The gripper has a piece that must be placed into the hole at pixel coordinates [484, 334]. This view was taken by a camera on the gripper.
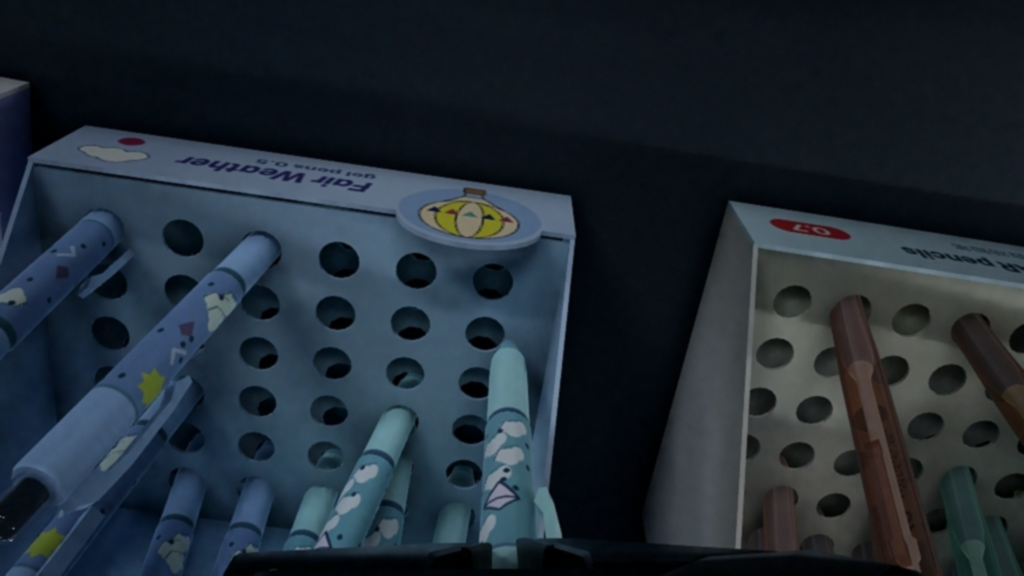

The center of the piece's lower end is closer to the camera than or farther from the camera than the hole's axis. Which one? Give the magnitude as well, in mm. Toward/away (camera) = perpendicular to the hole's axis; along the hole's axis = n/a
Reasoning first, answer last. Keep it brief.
Leading end at (508, 342), hole at (484, 334)
Gap along the axis ≈ 1.7 mm
Pushed straight in, it lands at (508, 340)
Its miss has a component of 4.8 px farther from the camera
Scale that way ≈ 2.98 px/mm
Offset = 4.8 / 2.98 = 1.6 mm
=> 1.6 mm farther
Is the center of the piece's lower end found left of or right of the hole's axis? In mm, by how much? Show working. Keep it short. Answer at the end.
Leading end at (508, 342), hole at (484, 334)
Gap along the axis ≈ 1.7 mm
Pushed straight in, it lands at (508, 340)
Its miss has a component of 23.5 px right
Scale that way ≈ 3.38 px/mm
Offset = 23.5 / 3.38 = 7.0 mm
=> 7.0 mm right
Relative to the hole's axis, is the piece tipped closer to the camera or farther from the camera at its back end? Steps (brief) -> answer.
Leading end at (508, 342)
50 mm back along its center line: (508, 426)
If it were straight, that would be at (507, 442)
The difference has a component of 15.2 px closer to the camera
At about 3.46 px/mm, that's 15.2 / 3.46 = 4.4 mm
Its back end leans asin(4.4 / 50) = 5° that way, so its leading end points farther from the camera
=> closer
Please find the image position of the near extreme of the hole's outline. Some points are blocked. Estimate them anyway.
(485, 316)
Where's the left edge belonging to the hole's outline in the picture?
(464, 333)
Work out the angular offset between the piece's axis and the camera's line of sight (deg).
24
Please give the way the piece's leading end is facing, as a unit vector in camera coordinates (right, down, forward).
[-0.01, -0.34, 0.94]
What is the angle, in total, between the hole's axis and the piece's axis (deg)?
5
